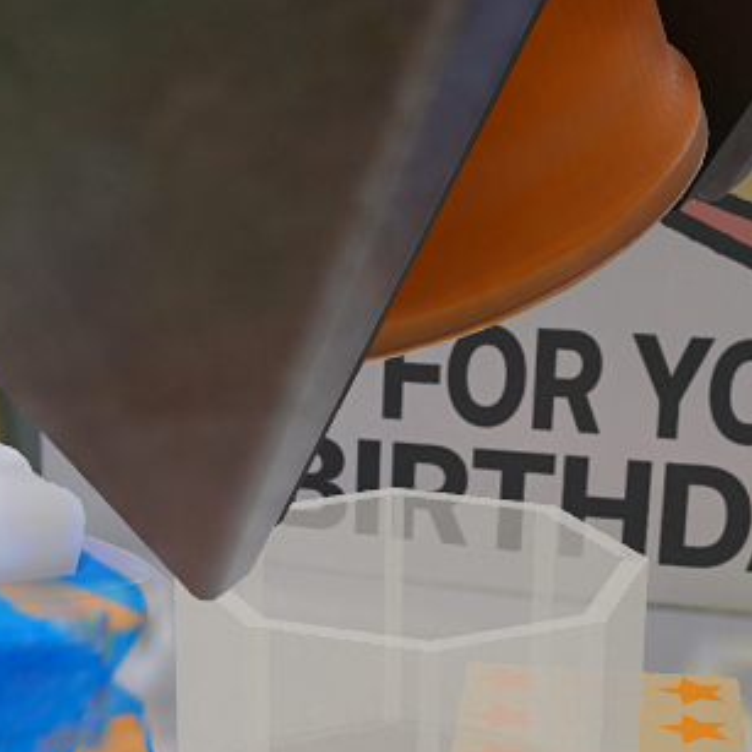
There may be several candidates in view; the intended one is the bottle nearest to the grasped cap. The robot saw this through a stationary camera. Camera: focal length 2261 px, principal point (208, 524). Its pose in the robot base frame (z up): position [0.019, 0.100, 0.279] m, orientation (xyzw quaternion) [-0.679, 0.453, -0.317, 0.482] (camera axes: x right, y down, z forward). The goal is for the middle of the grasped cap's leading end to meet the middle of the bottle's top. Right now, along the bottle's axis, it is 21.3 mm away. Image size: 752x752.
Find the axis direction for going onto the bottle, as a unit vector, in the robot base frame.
[0.00, 0.00, -1.00]
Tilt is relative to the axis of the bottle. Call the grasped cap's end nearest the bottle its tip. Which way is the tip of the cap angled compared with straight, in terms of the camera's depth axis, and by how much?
Away from the camera, 14°
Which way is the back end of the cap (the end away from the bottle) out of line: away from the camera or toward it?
Toward it
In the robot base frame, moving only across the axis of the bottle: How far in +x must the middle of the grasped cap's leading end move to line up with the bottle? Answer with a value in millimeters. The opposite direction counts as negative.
1.0
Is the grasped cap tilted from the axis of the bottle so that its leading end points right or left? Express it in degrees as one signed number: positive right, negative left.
18
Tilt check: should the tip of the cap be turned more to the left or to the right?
left
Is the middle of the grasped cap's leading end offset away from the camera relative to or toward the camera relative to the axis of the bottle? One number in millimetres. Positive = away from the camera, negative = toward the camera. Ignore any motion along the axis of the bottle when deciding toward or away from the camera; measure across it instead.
-1.0
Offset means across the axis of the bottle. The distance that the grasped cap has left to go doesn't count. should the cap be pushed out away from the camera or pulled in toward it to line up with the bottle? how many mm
pushed out away from the camera, 1.0 mm
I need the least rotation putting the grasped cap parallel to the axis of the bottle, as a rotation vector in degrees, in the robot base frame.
[13, 19, 0]
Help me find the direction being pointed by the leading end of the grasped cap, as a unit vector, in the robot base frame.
[0.32, -0.22, -0.92]
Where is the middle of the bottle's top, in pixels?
(412, 559)
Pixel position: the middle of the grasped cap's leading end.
(413, 213)
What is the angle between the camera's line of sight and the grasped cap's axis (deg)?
65 degrees
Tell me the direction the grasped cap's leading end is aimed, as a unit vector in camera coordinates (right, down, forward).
[0.34, 0.80, 0.50]
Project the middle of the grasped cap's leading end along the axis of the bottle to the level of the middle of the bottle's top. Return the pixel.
(404, 564)
